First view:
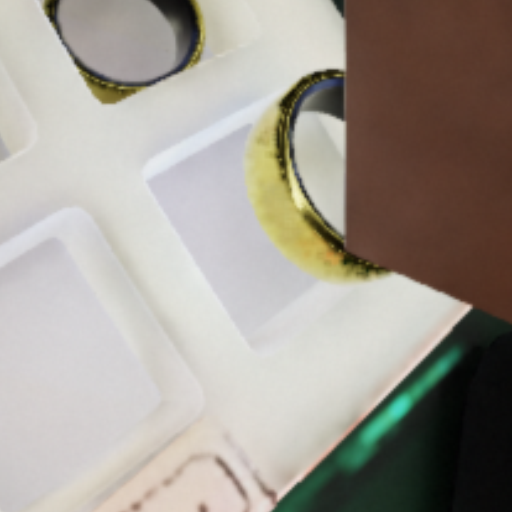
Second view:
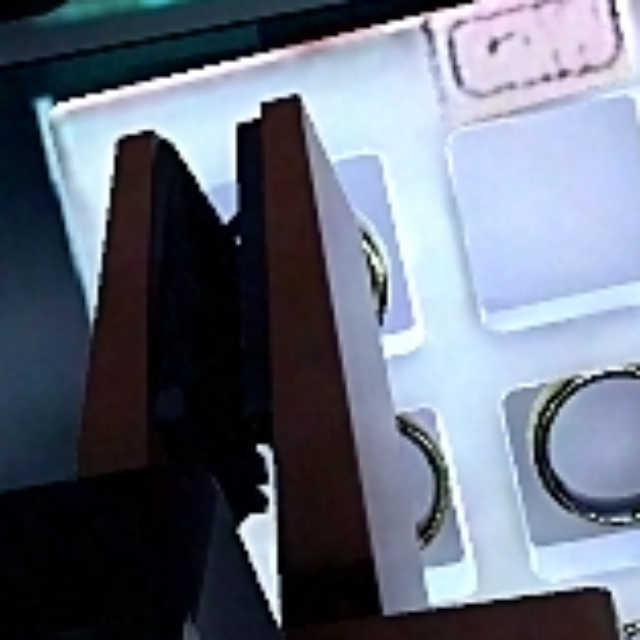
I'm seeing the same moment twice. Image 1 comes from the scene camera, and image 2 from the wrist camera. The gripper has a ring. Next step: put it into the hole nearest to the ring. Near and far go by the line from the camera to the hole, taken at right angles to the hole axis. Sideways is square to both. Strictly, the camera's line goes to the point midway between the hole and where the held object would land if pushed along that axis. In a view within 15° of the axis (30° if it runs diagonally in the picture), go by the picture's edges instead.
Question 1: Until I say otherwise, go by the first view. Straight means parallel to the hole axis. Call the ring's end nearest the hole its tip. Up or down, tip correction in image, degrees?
Up 4°

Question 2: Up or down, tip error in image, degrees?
Down 4°

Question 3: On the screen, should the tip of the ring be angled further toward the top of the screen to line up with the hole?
Yes

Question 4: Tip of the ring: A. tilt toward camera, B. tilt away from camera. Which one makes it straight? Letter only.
B
